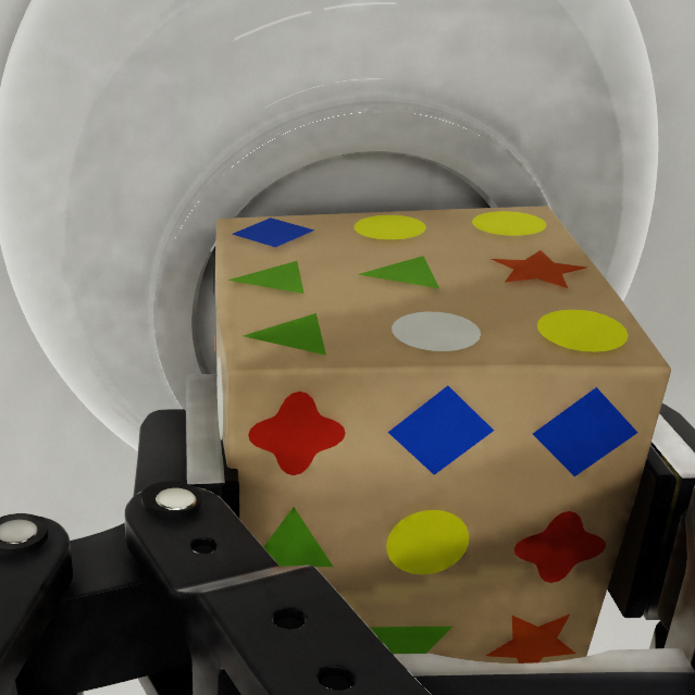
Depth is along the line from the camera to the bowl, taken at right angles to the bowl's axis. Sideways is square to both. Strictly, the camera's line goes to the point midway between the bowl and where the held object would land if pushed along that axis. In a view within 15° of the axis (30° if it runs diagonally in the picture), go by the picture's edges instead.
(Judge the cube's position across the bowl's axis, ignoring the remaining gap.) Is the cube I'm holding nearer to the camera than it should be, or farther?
It's farther than it should be.

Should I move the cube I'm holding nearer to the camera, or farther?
I should move it nearer.

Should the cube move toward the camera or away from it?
toward
